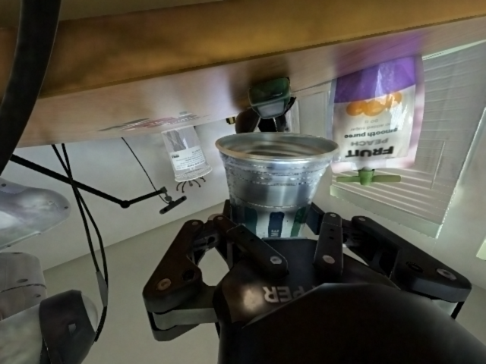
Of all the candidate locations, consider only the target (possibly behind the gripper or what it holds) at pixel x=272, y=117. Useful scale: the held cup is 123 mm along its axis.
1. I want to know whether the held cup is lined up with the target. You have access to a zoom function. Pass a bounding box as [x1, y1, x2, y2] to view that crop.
[200, 90, 380, 270]
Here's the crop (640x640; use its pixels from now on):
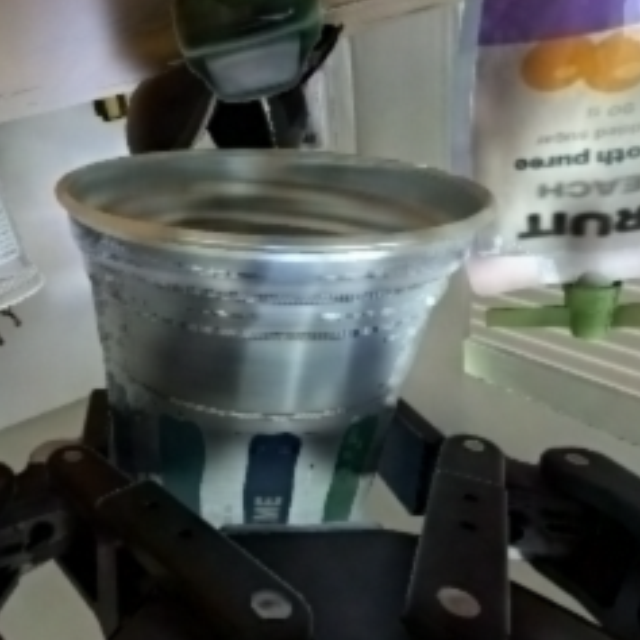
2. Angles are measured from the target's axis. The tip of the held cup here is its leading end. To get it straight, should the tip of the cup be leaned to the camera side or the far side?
Lean it 2° to the far side.
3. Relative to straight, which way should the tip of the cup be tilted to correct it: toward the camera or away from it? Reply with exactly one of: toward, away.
away
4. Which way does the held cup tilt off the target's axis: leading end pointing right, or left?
Right
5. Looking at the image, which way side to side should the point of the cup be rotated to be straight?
Left
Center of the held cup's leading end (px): (262, 176)
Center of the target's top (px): (260, 95)
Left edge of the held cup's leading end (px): (64, 171)
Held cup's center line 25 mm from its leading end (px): (253, 276)
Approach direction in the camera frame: [-0.22, -0.90, -0.38]
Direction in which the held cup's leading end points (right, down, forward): [0.00, -0.89, -0.45]
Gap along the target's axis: 17.3 mm
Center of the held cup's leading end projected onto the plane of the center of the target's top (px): (251, 98)
